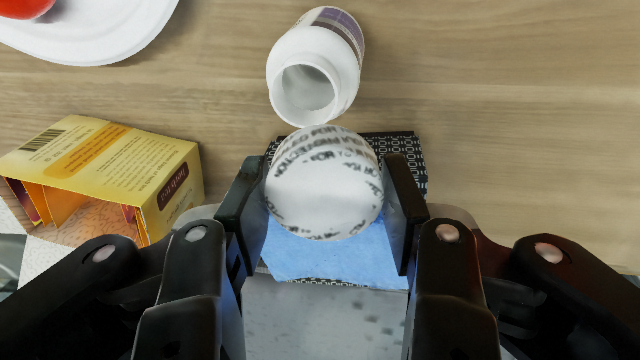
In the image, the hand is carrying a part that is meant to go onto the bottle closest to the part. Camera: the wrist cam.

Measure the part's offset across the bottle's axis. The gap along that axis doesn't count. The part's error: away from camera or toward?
Away from the camera.
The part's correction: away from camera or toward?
Toward the camera.
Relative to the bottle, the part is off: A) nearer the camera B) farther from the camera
B
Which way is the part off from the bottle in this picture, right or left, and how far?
Right, 18.1 mm
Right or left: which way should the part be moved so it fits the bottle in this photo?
left
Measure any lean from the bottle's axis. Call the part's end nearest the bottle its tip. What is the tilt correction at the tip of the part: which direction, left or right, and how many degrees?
Right, 7.0°
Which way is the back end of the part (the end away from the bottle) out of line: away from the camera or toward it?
Toward it
